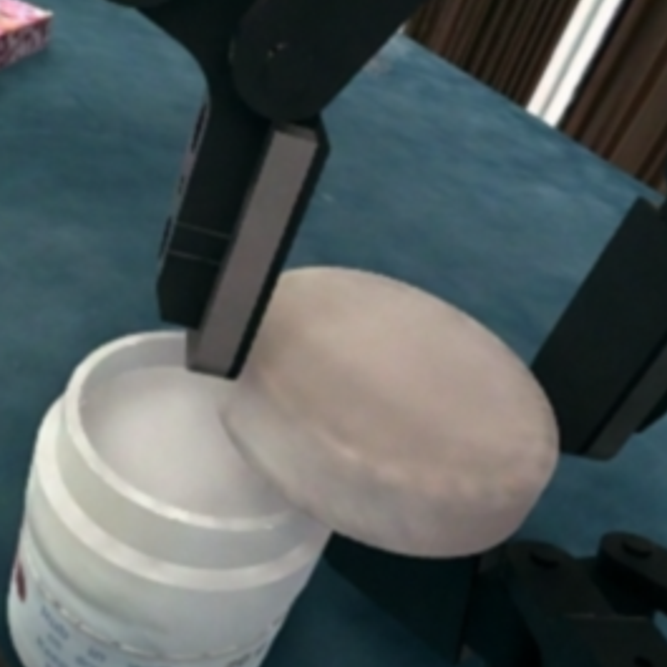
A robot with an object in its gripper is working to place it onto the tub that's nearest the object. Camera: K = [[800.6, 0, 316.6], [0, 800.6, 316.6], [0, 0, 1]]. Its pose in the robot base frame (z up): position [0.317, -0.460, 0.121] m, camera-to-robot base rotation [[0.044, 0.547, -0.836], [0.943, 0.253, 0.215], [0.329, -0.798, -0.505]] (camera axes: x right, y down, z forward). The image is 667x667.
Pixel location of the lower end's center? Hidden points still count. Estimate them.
(375, 418)
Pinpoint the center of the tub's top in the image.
(211, 417)
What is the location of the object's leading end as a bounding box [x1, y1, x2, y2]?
[210, 313, 530, 559]
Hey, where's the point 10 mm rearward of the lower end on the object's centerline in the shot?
(399, 372)
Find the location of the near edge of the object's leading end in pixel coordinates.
(341, 536)
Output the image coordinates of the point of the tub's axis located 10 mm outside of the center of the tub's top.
(228, 368)
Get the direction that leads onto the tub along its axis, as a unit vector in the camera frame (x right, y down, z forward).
[-0.33, 0.80, 0.50]
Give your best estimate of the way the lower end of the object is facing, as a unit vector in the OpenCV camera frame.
[-0.34, 0.79, 0.51]
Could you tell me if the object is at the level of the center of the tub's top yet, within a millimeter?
No
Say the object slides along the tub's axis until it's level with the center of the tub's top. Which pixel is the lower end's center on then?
(364, 439)
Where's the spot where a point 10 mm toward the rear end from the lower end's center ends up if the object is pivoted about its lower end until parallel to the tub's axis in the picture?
(398, 371)
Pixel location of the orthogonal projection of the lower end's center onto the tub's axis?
(219, 394)
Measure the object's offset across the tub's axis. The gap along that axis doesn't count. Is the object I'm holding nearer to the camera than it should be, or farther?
It's farther than it should be.
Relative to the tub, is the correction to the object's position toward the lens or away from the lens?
Toward the lens
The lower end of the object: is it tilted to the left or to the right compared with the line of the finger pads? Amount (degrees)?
Right, 1°
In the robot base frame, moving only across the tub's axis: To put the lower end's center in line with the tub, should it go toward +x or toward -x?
+x
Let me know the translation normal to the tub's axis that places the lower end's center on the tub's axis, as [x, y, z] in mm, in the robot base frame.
[3.4, -26.0, 0.0]
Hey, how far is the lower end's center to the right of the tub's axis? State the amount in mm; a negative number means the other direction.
24.0
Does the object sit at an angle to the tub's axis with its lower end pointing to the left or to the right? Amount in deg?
Left, 1°
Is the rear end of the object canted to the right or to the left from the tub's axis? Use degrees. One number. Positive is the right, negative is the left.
1
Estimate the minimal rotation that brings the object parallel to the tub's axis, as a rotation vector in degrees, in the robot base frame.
[1, -1, 0]
